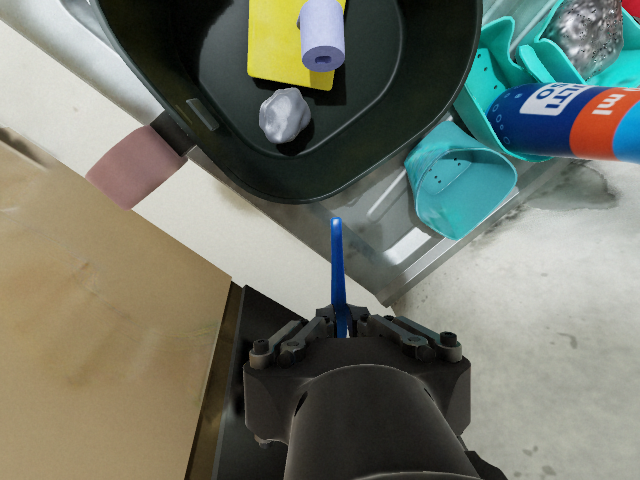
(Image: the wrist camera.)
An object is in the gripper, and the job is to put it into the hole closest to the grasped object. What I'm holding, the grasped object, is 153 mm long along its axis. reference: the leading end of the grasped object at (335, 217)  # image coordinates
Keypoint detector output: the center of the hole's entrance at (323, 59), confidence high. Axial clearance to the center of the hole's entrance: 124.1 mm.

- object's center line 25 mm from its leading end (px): (337, 248)
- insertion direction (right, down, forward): [-0.05, -1.00, -0.03]
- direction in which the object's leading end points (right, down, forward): [-0.05, -0.99, -0.12]
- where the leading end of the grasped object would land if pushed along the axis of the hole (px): (328, 56)
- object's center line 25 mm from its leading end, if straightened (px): (337, 248)

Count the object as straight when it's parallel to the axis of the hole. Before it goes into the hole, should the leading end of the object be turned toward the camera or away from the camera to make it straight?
away

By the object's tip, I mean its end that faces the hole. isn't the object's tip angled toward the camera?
yes
